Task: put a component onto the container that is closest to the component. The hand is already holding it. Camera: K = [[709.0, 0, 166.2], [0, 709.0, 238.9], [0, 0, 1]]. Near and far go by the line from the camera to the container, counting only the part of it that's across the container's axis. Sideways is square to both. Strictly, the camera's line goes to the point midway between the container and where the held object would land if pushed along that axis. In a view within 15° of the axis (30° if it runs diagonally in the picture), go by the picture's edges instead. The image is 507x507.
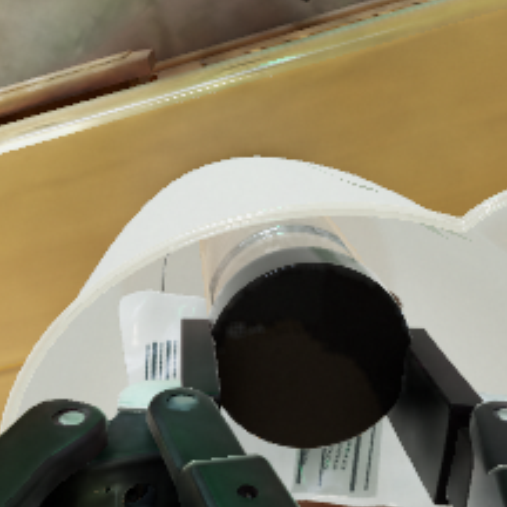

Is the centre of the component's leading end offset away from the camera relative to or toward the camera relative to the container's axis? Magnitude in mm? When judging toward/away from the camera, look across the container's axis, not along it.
0 mm
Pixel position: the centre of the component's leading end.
[300, 337]
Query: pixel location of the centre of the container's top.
[291, 306]
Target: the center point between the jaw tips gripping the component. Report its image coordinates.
[299, 356]
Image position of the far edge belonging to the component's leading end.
[332, 415]
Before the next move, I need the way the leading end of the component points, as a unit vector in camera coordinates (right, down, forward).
[0.02, -0.28, 0.96]
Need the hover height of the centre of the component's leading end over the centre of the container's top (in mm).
17
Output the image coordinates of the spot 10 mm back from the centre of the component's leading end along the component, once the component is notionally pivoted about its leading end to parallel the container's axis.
[308, 356]
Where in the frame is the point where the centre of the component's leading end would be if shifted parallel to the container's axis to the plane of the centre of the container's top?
[289, 308]
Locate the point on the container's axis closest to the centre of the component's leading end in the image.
[302, 334]
